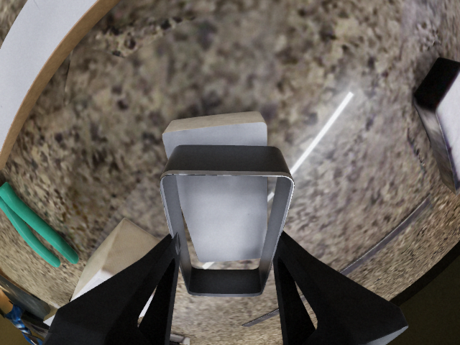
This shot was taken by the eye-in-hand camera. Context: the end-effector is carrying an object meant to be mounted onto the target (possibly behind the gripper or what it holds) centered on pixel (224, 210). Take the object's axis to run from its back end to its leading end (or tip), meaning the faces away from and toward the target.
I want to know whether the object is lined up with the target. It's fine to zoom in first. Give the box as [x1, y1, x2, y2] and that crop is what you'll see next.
[100, 60, 380, 340]
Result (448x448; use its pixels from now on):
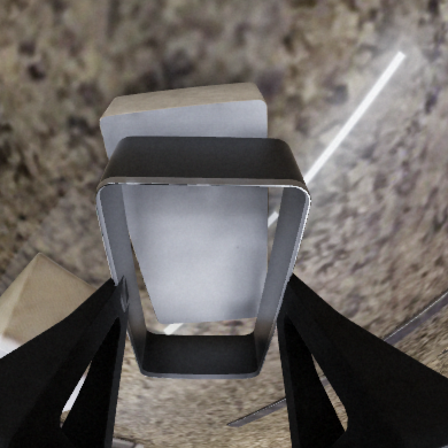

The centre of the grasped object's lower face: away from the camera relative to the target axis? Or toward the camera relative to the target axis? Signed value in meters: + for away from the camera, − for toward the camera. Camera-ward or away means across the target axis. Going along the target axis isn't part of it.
0.009

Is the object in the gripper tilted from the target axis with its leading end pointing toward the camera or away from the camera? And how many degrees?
Toward, 2°

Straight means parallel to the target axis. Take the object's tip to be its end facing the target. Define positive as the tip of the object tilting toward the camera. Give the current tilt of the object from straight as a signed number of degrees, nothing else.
2

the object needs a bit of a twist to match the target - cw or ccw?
ccw

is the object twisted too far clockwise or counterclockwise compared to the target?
clockwise

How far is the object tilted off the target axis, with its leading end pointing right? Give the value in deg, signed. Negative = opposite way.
1

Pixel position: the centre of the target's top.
[199, 241]

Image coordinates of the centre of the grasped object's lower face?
[201, 264]

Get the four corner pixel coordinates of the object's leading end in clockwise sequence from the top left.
[112, 135], [294, 138], [254, 335], [146, 334]

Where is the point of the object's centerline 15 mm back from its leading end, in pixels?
[200, 296]

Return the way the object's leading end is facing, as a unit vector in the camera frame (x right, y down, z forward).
[-0.01, -0.55, 0.83]

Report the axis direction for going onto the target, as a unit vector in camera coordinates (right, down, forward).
[-0.02, -0.53, 0.85]

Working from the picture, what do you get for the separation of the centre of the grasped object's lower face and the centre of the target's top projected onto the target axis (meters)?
0.003 m

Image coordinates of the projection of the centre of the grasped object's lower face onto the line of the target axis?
[199, 247]

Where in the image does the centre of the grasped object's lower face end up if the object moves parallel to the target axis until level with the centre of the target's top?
[201, 258]
